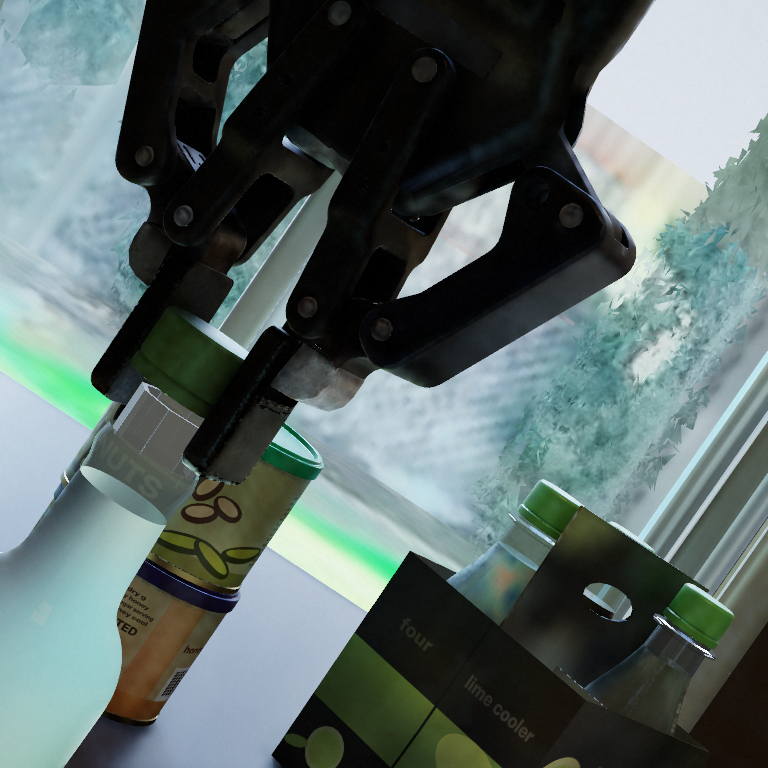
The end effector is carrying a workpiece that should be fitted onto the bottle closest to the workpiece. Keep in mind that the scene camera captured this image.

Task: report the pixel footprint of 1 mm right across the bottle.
4.4
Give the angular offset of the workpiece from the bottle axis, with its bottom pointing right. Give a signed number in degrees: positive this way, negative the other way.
-1
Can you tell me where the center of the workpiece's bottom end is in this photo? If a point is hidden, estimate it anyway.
(180, 394)
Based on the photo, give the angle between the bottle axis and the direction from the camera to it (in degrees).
82°
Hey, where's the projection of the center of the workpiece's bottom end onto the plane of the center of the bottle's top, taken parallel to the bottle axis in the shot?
(173, 404)
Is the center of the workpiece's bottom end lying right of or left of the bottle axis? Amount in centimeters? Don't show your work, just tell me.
Left, 0.21 cm
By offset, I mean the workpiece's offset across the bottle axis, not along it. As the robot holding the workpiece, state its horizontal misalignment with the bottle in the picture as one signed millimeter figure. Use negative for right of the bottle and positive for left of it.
+2.1 mm
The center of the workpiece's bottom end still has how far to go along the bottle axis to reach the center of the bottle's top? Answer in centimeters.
0.28 cm
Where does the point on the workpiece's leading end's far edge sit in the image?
(184, 388)
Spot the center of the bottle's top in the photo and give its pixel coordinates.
(181, 409)
